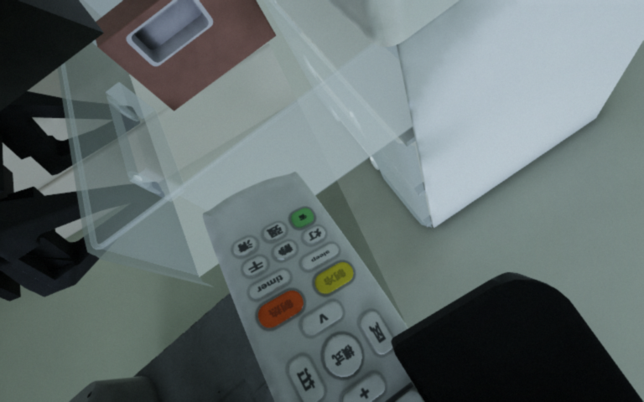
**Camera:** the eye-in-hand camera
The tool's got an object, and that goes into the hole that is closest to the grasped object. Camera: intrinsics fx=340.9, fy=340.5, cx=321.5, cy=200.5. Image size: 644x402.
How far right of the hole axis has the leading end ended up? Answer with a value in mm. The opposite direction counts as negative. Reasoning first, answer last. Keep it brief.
Leading end at [249, 195], hole at [171, 30]
Gap along the axis ≈ 133.7 mm
Pushed straight in, it lands at [169, 27]
Its miss has a component of 0.4 px left
Scale that way ≈ 1.75 px/mm
Offset = 0.4 / 1.75 = 0.2 mm
So: -0.2
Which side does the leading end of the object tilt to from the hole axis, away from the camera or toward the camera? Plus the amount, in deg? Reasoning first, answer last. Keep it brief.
If it were straight, the object would be seen about 54° from end-on
It's seen about 67° from end-on
Its tail end leans 67 - 54 = 13° away from the camera, so its leading end points toward the camera
So: Toward, 13 degrees
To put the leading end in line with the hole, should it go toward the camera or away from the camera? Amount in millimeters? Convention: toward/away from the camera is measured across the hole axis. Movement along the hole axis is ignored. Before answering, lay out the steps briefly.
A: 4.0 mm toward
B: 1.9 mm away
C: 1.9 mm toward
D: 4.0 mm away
Leading end at [249, 195], hole at [171, 30]
Gap along the axis ≈ 133.7 mm
Pushed straight in, it lands at [169, 27]
Its miss has a component of 3.5 px toward the camera
Scale that way ≈ 1.8 px/mm
Offset = 3.5 / 1.8 = 1.9 mm
So: B
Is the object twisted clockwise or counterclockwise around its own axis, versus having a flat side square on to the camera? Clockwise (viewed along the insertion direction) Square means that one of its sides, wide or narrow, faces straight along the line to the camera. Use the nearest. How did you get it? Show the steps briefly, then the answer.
Across its leading end, its midline runs from [216, 210] to [281, 180]
Square to the camera, that would run from [217, 212] to [281, 178]
So it's rolled about 8° clockwise
So: Clockwise
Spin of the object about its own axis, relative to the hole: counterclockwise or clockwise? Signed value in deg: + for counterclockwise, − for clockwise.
-24
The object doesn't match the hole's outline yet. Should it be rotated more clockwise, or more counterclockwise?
It should be rotated more counterclockwise.
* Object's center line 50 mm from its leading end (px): [314, 312]
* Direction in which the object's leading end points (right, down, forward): [-0.50, -0.82, 0.27]
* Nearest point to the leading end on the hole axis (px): [251, 197]
